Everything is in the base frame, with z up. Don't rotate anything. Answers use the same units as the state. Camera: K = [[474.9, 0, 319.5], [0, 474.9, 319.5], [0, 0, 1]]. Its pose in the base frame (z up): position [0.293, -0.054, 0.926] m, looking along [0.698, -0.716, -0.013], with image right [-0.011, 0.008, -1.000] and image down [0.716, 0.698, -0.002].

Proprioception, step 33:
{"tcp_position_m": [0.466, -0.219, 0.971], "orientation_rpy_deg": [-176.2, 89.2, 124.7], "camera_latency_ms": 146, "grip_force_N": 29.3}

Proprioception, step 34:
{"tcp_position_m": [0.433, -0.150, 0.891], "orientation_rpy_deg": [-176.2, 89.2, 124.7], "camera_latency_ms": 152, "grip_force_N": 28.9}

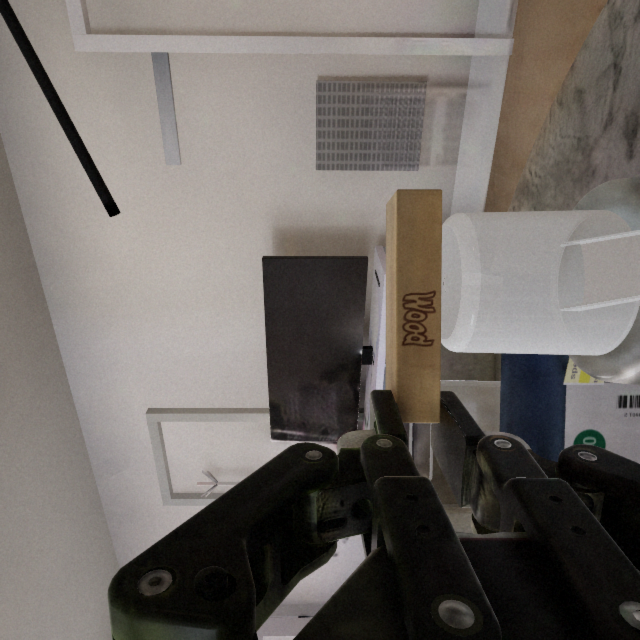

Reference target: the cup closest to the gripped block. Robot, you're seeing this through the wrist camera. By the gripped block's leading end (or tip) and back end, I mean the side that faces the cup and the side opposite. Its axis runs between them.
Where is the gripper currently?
[0.433, -0.150, 0.891]

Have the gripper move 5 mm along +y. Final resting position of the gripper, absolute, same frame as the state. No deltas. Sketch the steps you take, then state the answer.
Now at [0.433, -0.150, 0.891]
Move by [0.000, 0.005, 0.000]
x: 0.433 + 0.000 = 0.433
y: -0.150 + 0.005 = -0.145
z: 0.891 + 0.000 = 0.891
Answer: [0.433, -0.145, 0.891]
